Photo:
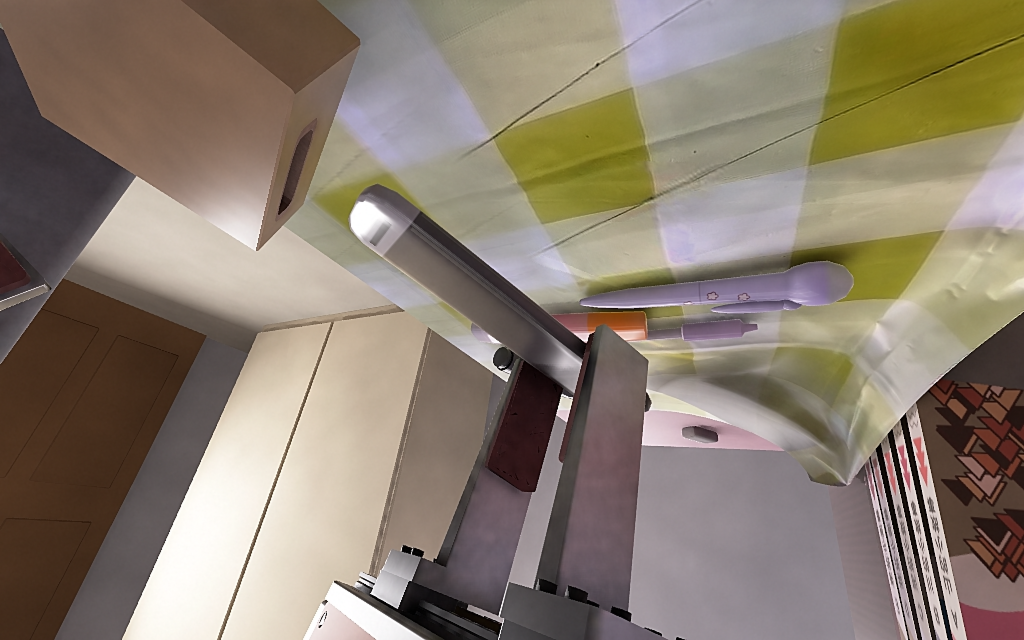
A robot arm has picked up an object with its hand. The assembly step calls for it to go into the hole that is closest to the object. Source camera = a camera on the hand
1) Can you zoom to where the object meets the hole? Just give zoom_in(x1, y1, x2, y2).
zoom_in(160, 0, 660, 500)
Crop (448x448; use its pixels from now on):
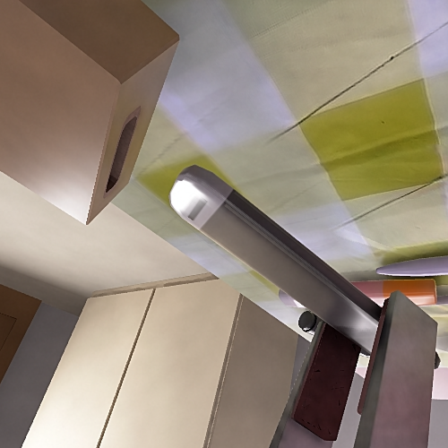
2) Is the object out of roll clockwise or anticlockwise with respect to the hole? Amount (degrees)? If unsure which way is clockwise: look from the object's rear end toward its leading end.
Anticlockwise, 12°
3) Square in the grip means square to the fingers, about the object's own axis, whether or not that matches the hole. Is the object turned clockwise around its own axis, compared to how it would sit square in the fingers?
No
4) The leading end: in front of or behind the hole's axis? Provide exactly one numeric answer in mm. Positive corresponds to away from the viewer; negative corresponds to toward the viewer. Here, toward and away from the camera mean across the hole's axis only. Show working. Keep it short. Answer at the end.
Leading end at (176, 182), hole at (119, 158)
Gap along the axis ≈ 15.3 mm
Pushed straight in, it lands at (130, 148)
Its miss has a component of 2.6 px away from the viewer
Scale that way ≈ 0.85 px/mm
Offset = 2.6 / 0.85 = 3.1 mm
Answer: 3.1
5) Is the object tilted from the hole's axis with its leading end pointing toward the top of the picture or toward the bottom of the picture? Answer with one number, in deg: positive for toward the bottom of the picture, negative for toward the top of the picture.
-1
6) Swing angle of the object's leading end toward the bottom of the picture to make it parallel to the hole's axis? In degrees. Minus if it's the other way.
1
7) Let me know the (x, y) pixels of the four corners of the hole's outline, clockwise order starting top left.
(122, 126), (139, 112), (117, 182), (104, 195)
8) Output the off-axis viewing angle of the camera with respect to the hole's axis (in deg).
78°
